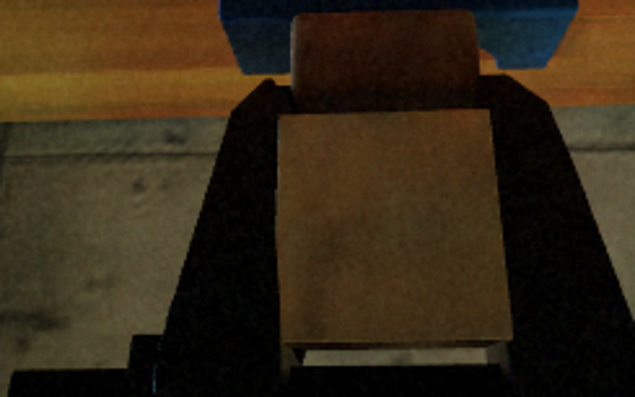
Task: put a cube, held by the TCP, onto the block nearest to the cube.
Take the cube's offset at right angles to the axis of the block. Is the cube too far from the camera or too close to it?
Too close to the camera, by 10 mm.
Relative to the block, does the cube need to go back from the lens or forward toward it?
Back from the lens, 10 mm.
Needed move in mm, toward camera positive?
-10 mm
